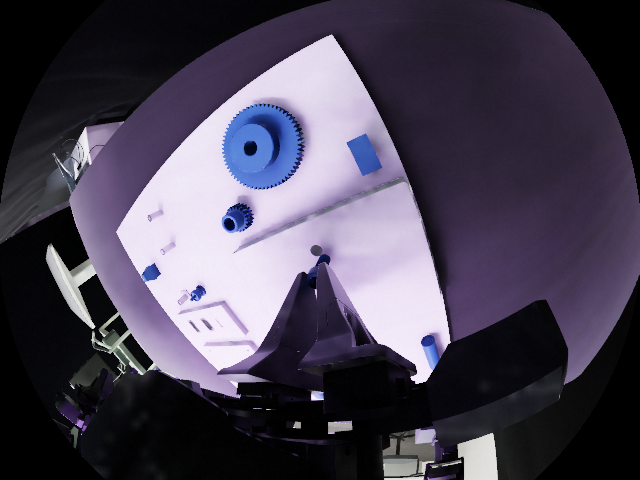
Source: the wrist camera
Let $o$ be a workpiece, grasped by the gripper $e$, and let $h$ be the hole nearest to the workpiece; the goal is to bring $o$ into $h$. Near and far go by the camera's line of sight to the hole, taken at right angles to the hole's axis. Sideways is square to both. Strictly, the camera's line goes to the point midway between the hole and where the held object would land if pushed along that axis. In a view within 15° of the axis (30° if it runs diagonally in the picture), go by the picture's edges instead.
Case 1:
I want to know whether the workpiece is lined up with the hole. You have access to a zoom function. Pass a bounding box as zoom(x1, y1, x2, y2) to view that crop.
zoom(280, 220, 380, 320)
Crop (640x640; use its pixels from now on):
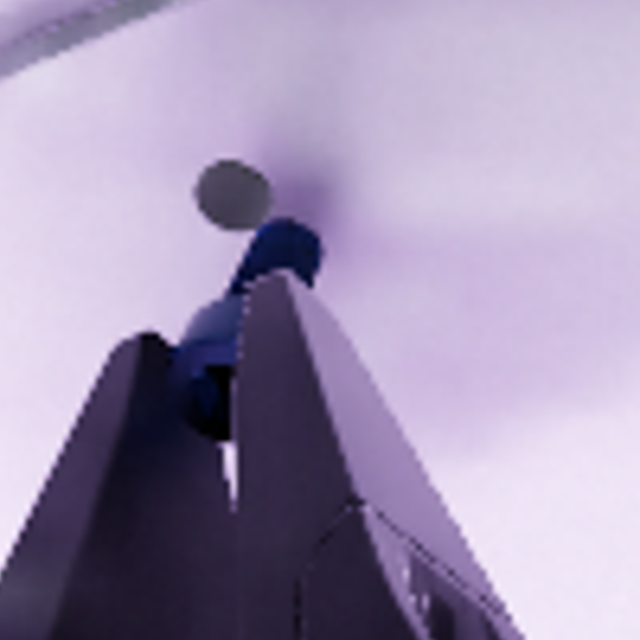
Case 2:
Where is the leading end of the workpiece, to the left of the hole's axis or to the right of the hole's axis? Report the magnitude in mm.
8 mm right
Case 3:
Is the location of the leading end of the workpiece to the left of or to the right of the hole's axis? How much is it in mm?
8 mm right
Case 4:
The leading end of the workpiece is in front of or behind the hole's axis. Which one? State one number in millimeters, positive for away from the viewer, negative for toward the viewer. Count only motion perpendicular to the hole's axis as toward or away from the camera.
2
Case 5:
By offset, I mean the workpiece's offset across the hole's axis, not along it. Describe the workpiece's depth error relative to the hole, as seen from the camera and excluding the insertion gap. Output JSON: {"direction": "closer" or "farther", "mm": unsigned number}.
{"direction": "farther", "mm": 2}
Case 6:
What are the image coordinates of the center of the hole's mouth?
[233, 197]
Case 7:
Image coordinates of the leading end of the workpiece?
[287, 249]
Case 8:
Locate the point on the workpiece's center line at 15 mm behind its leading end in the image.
[256, 319]
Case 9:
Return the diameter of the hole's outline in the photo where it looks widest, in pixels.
80
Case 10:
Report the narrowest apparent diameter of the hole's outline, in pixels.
68
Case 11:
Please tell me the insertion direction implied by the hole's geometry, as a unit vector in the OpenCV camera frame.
[0.23, -0.42, 0.88]
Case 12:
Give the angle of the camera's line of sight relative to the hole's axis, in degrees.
31
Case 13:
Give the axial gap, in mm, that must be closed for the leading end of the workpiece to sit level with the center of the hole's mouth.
2 mm
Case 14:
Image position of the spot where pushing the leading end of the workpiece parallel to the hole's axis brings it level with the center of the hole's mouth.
[290, 240]
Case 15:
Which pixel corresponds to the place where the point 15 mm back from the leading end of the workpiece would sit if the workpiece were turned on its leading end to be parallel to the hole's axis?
[256, 321]
